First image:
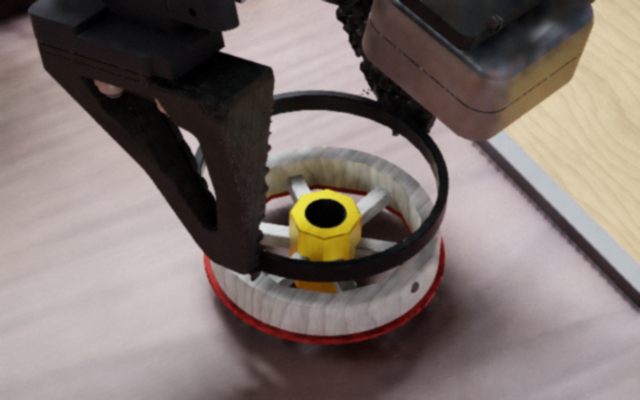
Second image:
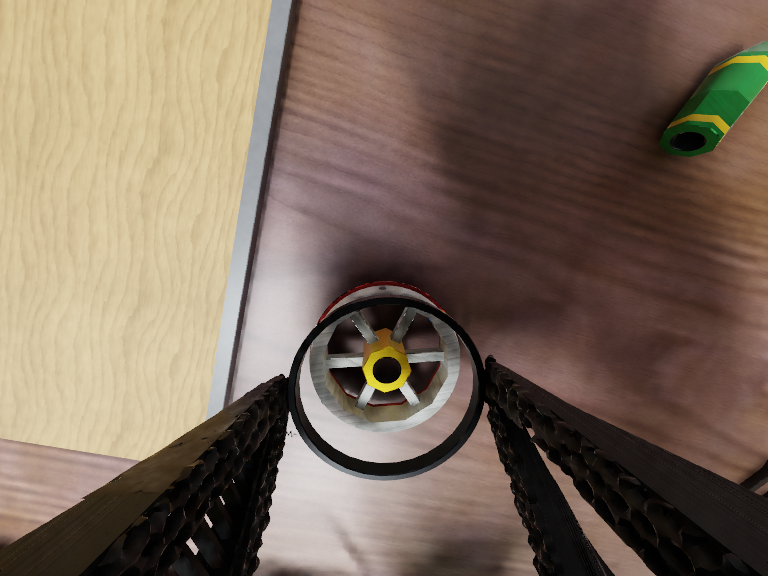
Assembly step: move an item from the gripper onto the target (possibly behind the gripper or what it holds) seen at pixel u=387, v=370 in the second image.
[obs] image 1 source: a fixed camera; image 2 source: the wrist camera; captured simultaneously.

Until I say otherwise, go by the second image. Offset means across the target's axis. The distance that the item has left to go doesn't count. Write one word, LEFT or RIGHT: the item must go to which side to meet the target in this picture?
RIGHT
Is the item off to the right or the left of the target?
It's off to the left.
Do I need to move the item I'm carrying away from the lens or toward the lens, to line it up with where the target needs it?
I need to move it toward the lens.
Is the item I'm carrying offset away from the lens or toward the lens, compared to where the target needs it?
It's offset away from the lens.
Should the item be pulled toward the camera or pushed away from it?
pulled
